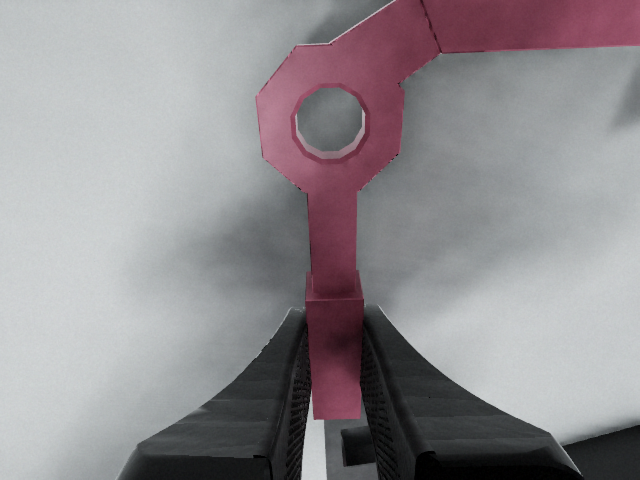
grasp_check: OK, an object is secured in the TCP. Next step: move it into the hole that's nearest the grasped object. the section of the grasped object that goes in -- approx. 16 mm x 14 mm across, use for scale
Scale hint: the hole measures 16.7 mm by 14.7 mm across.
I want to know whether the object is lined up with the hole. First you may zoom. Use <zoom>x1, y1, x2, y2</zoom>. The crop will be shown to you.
<zoom>220, 210, 490, 480</zoom>
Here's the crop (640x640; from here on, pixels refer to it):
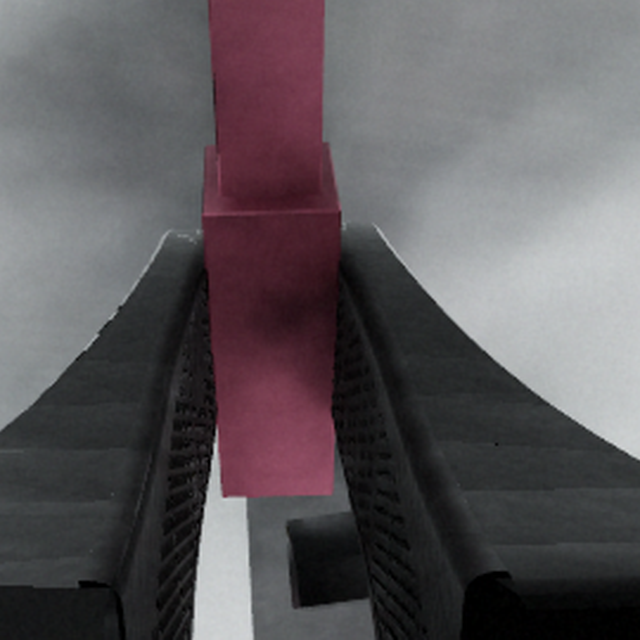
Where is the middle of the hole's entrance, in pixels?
(338, 555)
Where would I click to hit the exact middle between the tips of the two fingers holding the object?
(271, 281)
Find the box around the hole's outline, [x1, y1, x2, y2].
[284, 506, 397, 609]
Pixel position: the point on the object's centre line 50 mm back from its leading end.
(269, 188)
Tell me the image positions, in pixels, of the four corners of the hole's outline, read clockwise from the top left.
(284, 520), (380, 506), (397, 594), (292, 609)
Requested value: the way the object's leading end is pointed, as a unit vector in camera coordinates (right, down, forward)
[0.04, 0.87, 0.50]
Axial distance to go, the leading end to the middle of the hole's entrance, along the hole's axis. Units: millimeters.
27 mm
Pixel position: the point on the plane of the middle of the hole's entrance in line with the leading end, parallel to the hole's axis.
(301, 557)
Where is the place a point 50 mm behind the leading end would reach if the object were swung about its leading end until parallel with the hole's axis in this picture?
(209, 196)
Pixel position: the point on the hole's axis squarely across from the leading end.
(315, 451)
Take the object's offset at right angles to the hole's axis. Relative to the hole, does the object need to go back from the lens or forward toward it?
Forward toward the lens, 1 mm.
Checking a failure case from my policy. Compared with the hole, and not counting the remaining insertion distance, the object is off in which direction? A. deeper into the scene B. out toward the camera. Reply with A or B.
A
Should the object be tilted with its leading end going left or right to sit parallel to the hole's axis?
right
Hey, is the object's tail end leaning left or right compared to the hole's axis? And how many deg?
right, 8 degrees
